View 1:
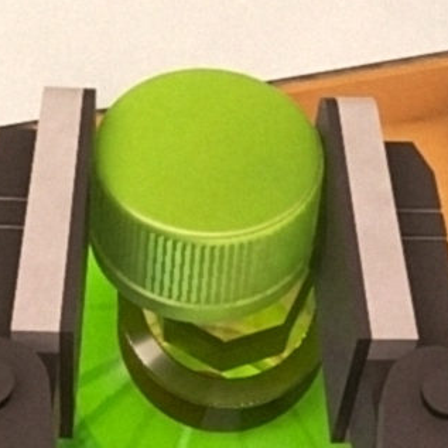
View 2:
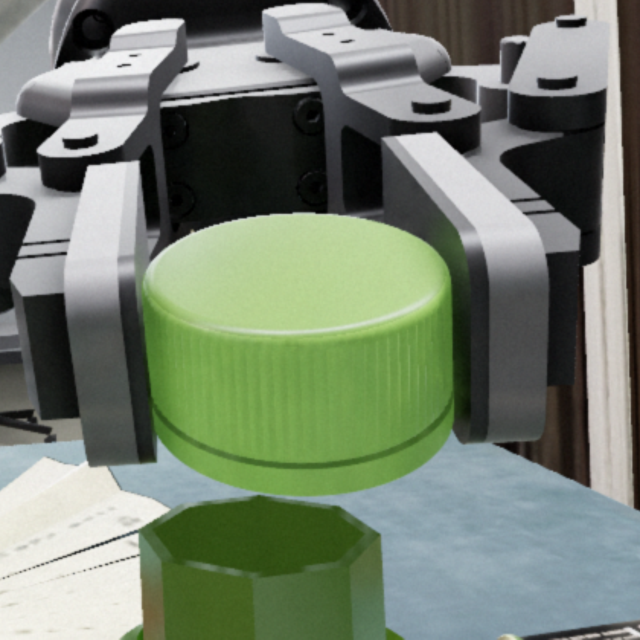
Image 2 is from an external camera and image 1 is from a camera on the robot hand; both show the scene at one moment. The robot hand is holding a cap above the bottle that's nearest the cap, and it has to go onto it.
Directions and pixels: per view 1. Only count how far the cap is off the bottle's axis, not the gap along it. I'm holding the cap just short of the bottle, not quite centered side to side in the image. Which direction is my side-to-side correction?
Rightward.
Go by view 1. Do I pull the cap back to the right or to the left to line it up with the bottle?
right
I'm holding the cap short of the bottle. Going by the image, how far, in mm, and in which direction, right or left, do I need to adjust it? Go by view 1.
4.9 mm, right
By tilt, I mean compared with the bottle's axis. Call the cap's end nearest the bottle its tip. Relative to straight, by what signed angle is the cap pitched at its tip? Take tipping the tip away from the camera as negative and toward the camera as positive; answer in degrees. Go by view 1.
+20°
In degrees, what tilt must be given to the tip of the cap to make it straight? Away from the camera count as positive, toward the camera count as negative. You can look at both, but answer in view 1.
+20°
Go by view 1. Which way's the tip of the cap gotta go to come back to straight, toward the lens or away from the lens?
Away
